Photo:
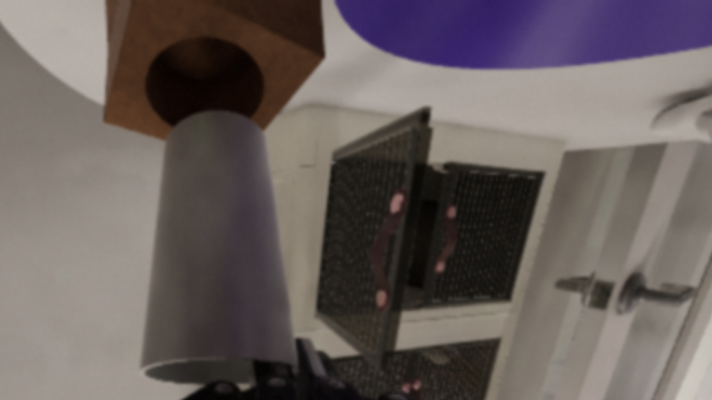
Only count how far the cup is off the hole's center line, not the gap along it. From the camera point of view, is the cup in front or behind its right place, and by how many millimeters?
Behind, 11.5 mm
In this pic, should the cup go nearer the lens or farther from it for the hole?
Nearer
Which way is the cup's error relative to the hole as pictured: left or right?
Right
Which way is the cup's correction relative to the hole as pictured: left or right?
Left
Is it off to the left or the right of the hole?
right
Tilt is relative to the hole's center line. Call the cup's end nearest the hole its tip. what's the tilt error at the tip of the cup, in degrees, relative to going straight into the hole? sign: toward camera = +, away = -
-5.6°
